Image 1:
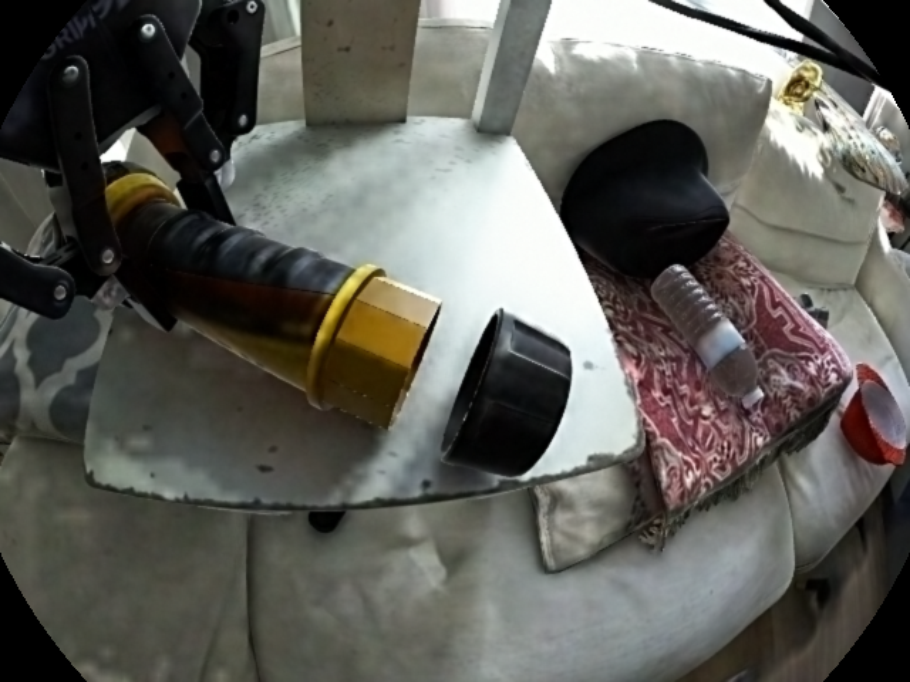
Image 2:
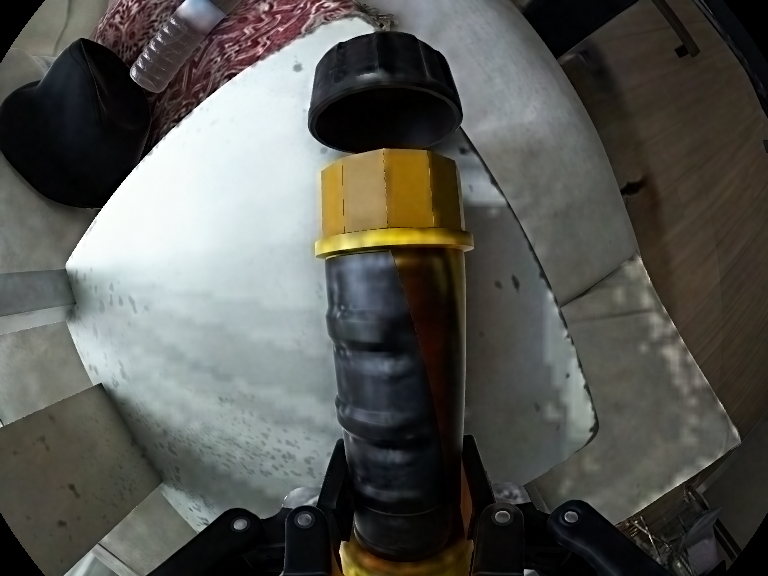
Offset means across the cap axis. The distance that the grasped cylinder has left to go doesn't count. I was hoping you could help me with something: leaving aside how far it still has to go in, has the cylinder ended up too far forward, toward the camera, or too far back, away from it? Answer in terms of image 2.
back
